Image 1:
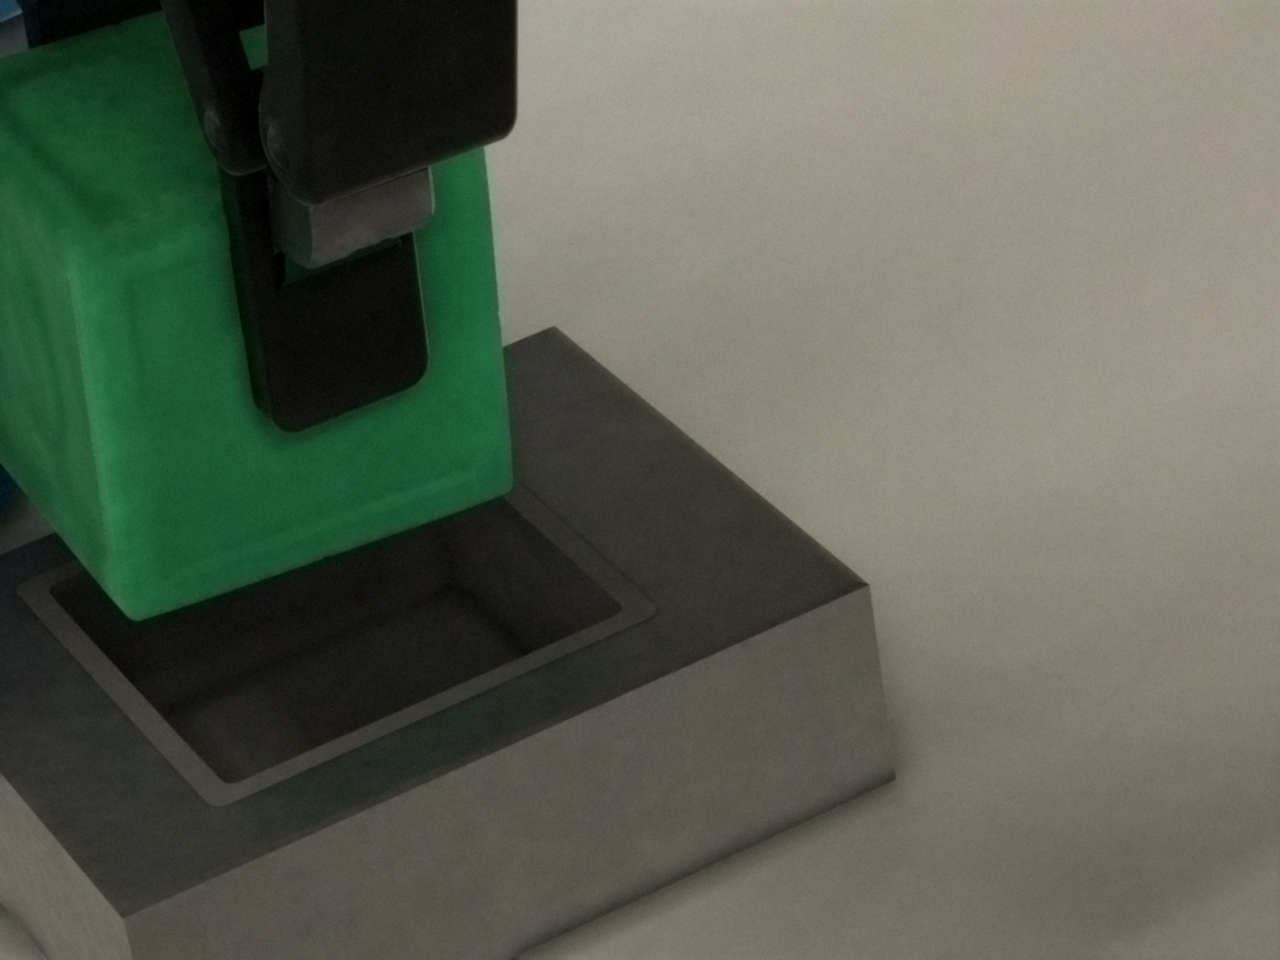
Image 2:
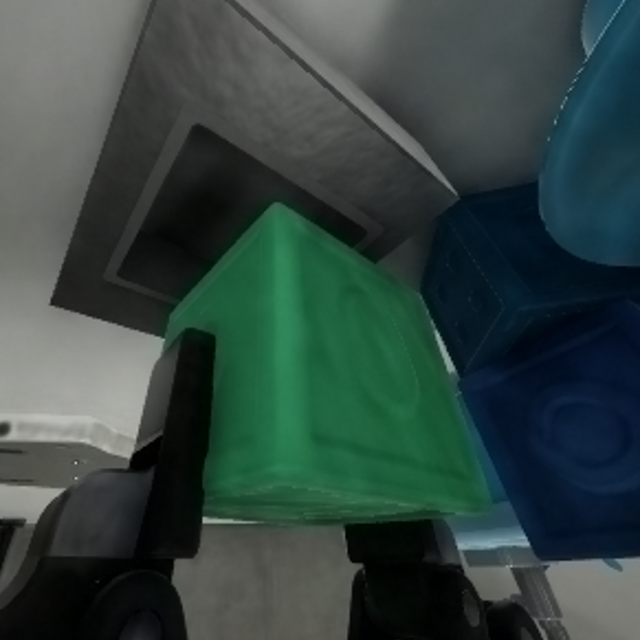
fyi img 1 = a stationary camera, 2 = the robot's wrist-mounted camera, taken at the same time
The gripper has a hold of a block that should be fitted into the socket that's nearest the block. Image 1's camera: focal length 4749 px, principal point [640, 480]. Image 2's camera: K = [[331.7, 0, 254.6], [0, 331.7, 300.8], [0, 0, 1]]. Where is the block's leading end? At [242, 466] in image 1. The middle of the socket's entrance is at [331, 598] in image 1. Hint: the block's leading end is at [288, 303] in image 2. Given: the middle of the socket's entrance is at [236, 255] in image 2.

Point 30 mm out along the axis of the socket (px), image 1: [289, 402]
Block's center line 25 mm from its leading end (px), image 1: [219, 301]
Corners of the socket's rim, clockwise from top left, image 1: [43, 587], [425, 427], [629, 609], [225, 787]
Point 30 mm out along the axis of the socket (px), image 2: [237, 338]
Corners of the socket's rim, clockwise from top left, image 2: [195, 119], [371, 232], [258, 328], [114, 276]
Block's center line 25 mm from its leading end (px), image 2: [292, 381]
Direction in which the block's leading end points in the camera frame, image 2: [0.02, -0.79, 0.61]
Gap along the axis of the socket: 1.29 cm
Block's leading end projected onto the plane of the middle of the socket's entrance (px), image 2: [284, 272]
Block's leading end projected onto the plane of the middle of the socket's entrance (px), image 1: [259, 547]
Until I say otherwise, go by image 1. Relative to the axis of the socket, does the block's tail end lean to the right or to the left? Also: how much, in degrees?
Right, 4°
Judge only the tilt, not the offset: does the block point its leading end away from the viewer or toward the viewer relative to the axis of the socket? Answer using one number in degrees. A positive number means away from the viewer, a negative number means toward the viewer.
1
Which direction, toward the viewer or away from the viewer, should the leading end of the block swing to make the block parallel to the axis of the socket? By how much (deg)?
Toward, 1°
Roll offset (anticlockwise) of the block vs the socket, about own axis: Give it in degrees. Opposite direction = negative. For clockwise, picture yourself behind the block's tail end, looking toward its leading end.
-2
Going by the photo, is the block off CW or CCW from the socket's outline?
It's off 2° CW.
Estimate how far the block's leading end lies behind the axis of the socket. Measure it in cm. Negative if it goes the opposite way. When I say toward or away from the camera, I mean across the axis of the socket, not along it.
1.54
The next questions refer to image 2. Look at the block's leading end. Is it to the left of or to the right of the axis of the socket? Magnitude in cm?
Right, 1.46 cm
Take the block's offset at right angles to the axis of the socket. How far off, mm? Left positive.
-14.6 mm
